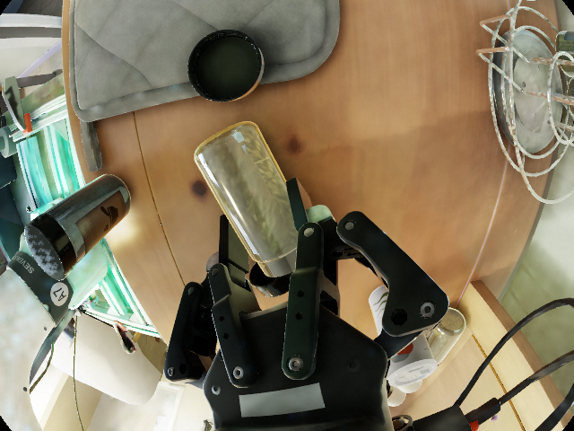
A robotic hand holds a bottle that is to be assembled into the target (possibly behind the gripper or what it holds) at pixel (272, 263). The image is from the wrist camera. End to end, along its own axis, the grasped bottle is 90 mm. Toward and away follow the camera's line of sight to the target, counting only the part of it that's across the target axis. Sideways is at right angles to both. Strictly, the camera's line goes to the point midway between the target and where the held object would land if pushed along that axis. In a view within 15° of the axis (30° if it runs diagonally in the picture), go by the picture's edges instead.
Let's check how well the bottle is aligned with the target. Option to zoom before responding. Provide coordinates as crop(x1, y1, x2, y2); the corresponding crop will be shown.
crop(120, 70, 400, 350)
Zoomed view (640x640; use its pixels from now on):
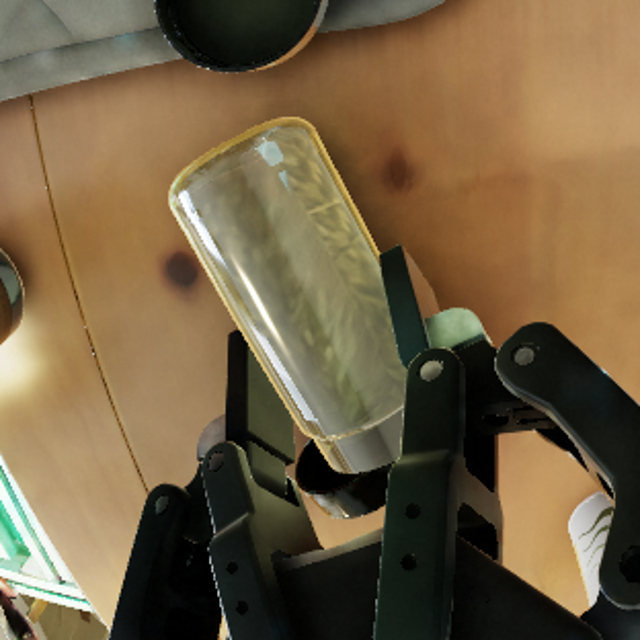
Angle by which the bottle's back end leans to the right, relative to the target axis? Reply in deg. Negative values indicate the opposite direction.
7
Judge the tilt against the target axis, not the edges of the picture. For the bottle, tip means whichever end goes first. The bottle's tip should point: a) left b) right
b
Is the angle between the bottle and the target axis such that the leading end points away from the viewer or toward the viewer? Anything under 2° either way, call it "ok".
toward
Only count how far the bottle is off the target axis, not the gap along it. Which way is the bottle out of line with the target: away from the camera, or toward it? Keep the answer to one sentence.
It is out of line toward the camera.
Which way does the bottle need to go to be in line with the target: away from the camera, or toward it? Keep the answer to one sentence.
It needs to go away from the camera.
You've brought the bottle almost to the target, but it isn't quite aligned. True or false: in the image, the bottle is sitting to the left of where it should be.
False
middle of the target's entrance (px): [348, 441]
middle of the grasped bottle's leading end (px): [387, 428]
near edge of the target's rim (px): [369, 469]
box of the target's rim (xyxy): [297, 396, 404, 491]
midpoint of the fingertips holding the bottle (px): [327, 306]
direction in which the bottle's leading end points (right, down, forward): [0.45, 0.85, 0.27]
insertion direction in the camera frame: [0.53, 0.76, 0.38]
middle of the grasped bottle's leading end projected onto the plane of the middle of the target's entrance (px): [395, 439]
